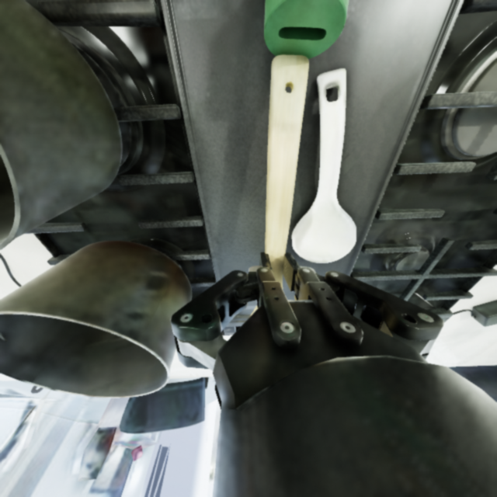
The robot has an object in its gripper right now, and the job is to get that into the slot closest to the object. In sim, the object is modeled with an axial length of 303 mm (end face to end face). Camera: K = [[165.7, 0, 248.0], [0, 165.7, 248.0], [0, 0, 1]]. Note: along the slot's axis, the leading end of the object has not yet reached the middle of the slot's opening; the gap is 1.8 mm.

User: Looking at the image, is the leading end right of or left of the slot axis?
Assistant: Left
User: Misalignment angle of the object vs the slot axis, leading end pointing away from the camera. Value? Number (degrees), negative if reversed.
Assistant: 1
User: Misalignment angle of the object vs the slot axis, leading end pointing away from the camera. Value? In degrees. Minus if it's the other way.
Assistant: 1
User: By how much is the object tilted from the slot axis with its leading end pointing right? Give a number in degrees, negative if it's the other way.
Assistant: -1
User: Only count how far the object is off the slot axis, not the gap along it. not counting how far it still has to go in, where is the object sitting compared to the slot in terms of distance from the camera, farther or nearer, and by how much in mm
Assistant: farther, 16 mm
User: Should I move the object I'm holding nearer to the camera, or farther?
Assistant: I should move it nearer.
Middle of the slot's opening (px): [302, 33]
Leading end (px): [290, 57]
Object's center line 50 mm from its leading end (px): [285, 140]
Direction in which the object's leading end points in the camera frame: [0.01, -0.95, -0.31]
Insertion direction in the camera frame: [0.03, -0.94, -0.33]
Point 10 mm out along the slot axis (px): [300, 55]
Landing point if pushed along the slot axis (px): [291, 54]
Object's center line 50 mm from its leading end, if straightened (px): [283, 141]
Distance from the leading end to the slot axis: 17 mm
